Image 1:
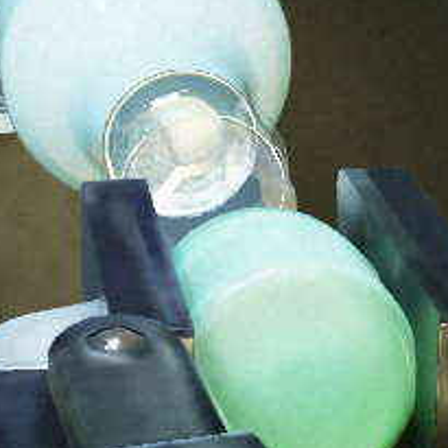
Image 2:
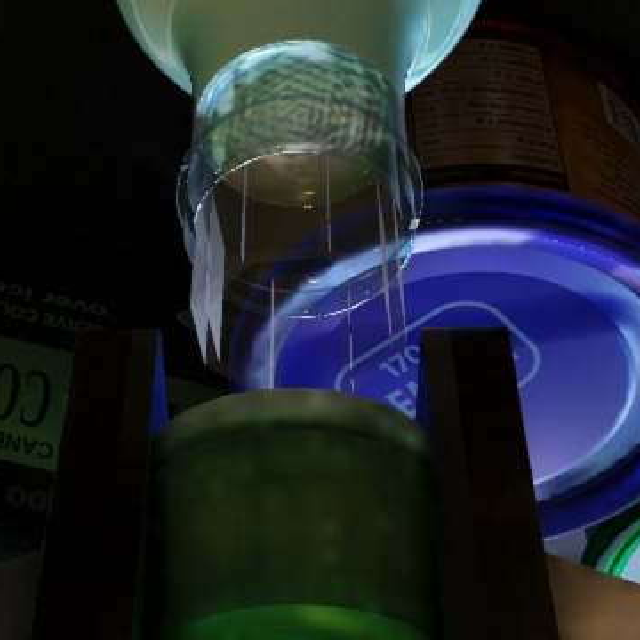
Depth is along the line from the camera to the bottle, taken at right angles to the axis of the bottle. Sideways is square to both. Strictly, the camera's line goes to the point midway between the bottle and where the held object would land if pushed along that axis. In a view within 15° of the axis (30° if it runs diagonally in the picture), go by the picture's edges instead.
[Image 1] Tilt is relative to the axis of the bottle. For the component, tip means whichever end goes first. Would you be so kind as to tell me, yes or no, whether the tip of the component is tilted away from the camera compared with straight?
Yes

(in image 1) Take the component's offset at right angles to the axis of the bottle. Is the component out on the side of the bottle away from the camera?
Yes

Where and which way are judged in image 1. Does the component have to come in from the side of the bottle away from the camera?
Yes
